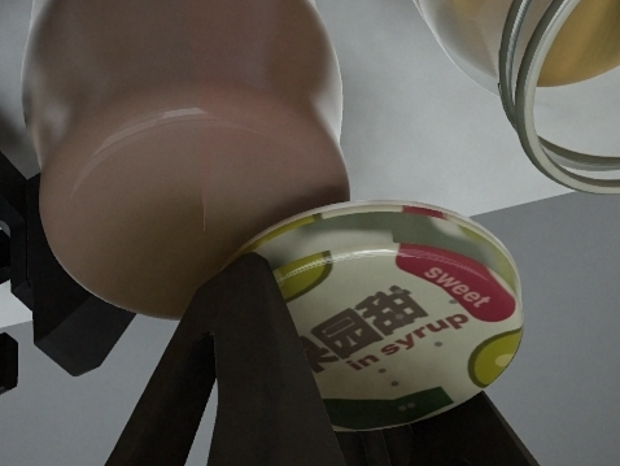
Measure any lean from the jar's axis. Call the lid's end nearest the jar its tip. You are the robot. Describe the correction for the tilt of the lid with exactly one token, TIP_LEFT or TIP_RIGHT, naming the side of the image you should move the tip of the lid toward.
TIP_LEFT
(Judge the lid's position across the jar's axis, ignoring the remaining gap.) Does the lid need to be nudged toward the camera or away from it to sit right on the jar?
Toward it
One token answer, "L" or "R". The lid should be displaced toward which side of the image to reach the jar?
L
